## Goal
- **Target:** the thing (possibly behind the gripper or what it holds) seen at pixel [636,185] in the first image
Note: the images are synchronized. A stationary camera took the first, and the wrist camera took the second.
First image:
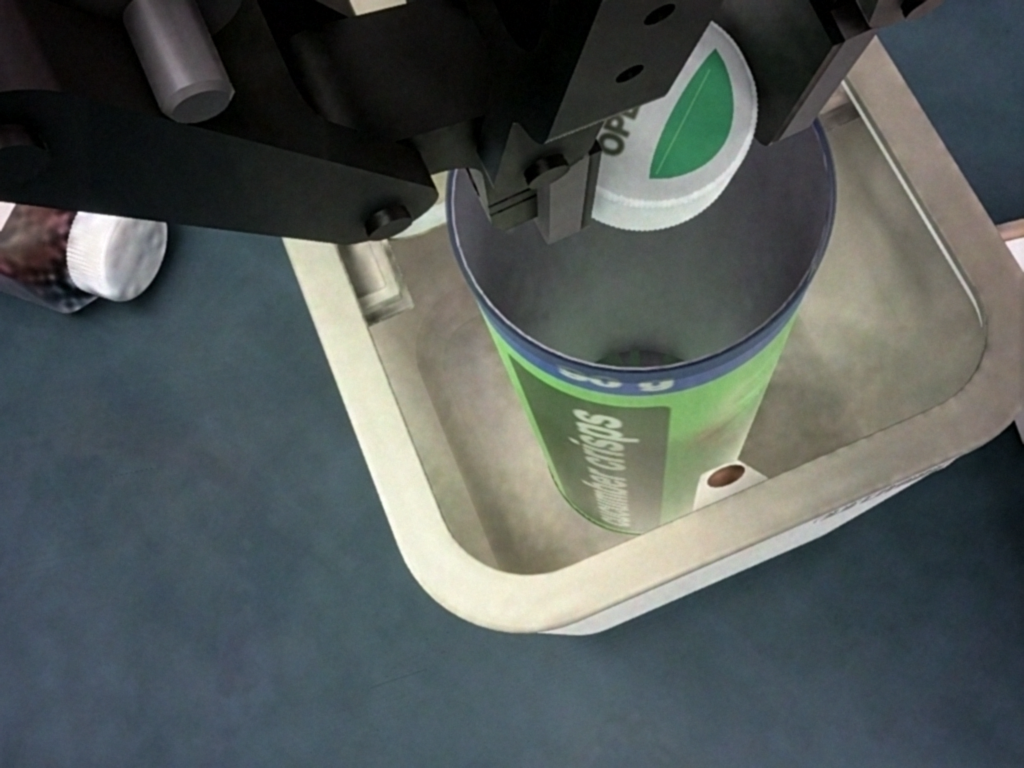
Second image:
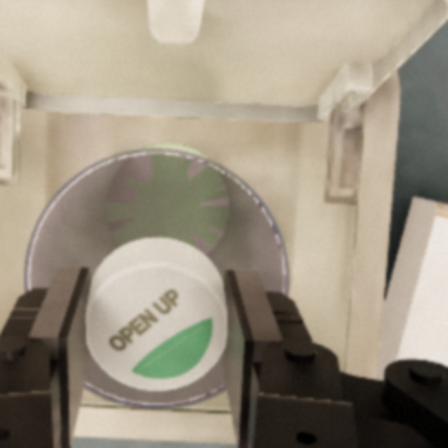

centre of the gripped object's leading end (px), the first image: (641, 133)
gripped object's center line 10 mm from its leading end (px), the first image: (649, 111)
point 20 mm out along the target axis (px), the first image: (635, 127)
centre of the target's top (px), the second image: (156, 282)
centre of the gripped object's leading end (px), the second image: (157, 300)
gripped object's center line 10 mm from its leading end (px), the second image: (156, 321)
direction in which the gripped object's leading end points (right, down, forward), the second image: [-0.01, -0.34, 0.94]
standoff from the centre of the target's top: 18 mm
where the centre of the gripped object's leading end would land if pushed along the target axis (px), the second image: (159, 284)
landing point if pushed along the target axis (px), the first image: (641, 186)

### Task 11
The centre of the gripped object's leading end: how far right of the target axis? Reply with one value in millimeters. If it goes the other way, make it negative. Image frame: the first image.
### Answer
1

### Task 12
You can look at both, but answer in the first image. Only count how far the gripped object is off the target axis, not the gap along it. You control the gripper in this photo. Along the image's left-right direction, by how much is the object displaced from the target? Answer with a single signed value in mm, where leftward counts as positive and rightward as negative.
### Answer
-1 mm

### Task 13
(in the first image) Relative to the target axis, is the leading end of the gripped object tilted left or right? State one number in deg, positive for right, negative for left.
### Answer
-6.6

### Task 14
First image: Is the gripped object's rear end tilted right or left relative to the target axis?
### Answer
right

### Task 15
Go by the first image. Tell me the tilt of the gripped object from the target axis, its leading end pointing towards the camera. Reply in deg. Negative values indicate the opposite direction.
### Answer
-11.5

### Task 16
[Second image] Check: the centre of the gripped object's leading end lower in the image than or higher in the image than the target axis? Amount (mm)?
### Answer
0 mm
